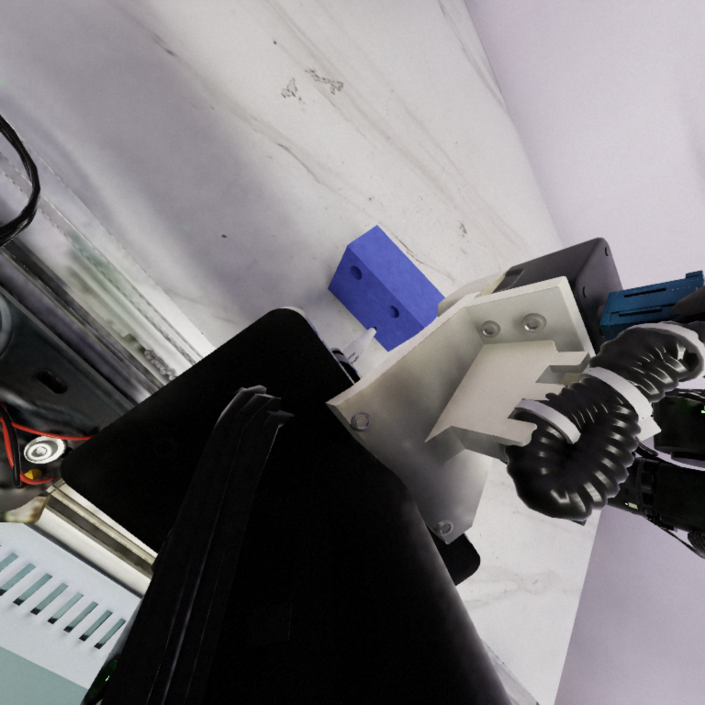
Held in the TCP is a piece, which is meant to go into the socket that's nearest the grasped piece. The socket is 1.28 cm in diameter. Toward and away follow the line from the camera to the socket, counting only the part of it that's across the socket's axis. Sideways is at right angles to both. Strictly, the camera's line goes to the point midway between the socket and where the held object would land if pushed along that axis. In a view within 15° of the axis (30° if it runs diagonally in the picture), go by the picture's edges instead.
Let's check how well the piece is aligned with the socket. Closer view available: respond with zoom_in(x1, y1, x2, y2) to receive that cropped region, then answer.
zoom_in(320, 270, 420, 370)
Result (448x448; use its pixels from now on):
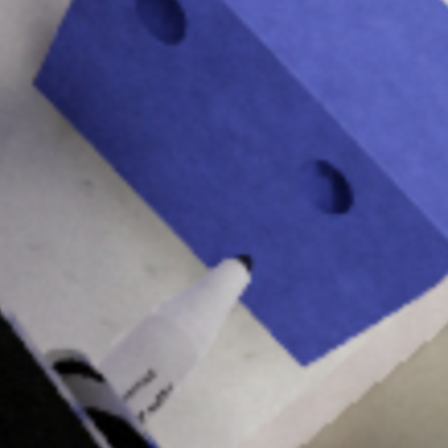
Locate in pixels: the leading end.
(250, 256)
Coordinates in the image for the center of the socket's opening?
(324, 187)
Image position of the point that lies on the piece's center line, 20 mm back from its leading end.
(189, 320)
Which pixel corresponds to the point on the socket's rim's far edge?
(309, 201)
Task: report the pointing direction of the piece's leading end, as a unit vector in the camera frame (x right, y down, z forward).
[0.58, -0.61, 0.54]
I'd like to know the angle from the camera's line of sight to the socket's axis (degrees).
52
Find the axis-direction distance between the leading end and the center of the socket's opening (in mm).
21
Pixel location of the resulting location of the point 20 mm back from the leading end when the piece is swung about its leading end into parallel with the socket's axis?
(182, 323)
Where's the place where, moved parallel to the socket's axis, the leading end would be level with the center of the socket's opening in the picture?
(318, 191)
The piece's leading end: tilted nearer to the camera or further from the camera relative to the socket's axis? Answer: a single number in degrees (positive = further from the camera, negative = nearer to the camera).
7
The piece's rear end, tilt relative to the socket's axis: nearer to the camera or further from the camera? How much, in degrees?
7° nearer
